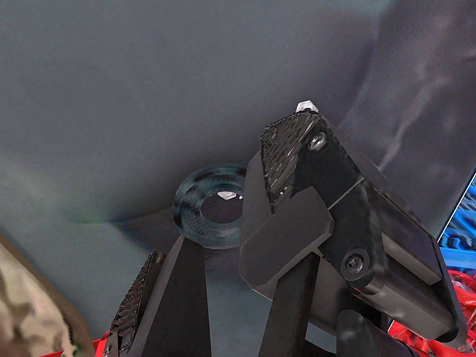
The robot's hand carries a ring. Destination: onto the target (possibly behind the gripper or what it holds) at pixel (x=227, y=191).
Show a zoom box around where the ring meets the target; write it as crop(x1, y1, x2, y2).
crop(170, 120, 320, 270)
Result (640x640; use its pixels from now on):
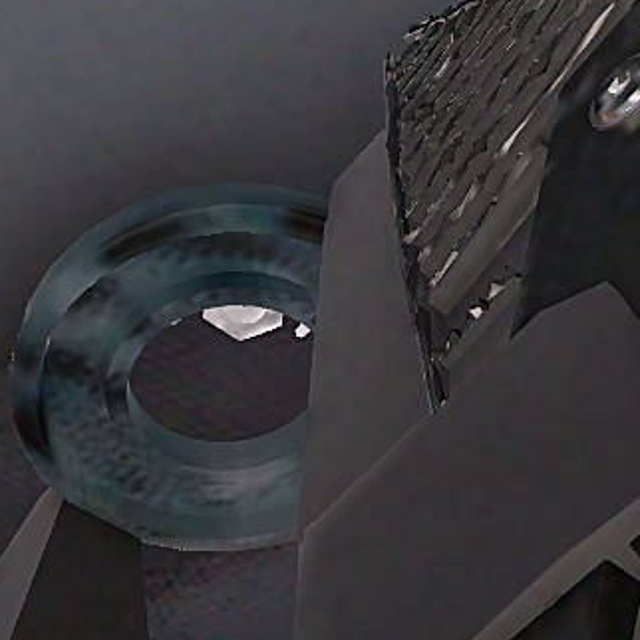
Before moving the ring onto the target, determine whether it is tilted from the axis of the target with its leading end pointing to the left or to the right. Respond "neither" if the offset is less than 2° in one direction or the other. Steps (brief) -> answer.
Leading end at (228, 363)
10 mm back along its center line: (235, 420)
If it were straight, that would be at (224, 412)
The difference has a component of 12.1 px to the right
At about 9.45 px/mm, that's 12.1 / 9.45 = 1.3 mm
Its rear end leans asin(1.3 / 10) = 7° that way, so its leading end points to the left
So: left
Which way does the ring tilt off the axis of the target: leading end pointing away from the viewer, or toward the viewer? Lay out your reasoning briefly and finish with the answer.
Leading end at (228, 363)
10 mm back along its center line: (235, 420)
If it were straight, that would be at (224, 412)
The difference has a component of 7.7 px away from the viewer
At about 7.91 px/mm, that's 7.7 / 7.91 = 1.0 mm
Its rear end leans asin(1.0 / 10) = 6° that way, so its leading end points toward the viewer
So: toward
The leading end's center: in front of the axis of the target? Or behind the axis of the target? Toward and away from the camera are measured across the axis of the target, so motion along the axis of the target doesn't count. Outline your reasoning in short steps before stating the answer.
Leading end at (228, 363), target at (243, 305)
Gap along the axis ≈ 4.7 mm
Pushed straight on, it lands at (230, 342)
Its miss has a component of 37.8 px away from the viewer
Scale that way ≈ 7.57 px/mm
Offset = 37.8 / 7.57 = 5.0 mm
So: behind
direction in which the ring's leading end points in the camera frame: [-0.11, -0.54, 0.84]
